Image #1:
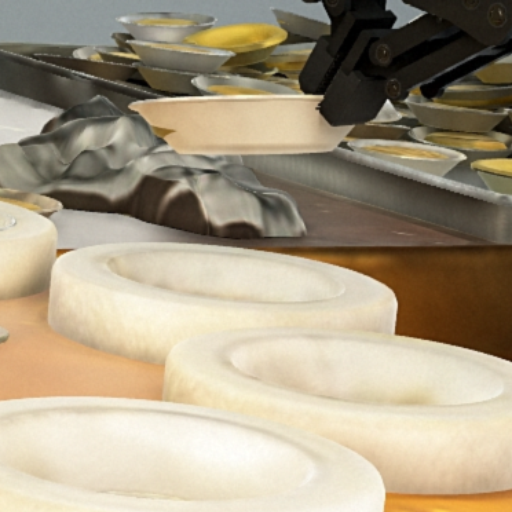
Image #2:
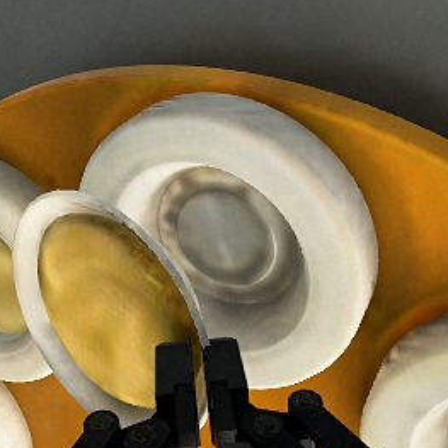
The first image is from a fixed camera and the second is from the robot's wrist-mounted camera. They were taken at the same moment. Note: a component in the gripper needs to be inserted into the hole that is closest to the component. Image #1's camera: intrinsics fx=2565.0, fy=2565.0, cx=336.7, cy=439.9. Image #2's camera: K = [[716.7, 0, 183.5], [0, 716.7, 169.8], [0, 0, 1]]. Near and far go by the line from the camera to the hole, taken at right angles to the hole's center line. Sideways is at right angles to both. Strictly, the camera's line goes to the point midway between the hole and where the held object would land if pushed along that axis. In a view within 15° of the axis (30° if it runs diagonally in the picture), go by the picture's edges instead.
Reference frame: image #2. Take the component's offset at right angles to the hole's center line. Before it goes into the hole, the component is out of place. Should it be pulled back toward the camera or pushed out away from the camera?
Pushed out

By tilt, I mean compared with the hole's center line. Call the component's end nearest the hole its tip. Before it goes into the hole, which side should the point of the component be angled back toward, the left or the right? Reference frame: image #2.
It should be angled back toward the left.

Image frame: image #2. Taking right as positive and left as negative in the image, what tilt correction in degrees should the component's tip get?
-10°
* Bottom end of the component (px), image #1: x=255, y=152
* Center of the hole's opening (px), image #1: x=226, y=277
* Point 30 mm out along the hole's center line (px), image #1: x=236, y=178
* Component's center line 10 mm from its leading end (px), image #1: x=254, y=118
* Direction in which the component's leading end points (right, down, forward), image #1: [0.02, 1.00, 0.08]
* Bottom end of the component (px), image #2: x=138, y=298
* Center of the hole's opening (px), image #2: x=206, y=262
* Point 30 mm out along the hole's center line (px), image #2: x=160, y=312
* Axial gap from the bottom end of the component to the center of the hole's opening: 37.5 mm
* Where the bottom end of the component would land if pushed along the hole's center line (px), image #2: x=198, y=236
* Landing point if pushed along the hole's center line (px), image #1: x=242, y=274
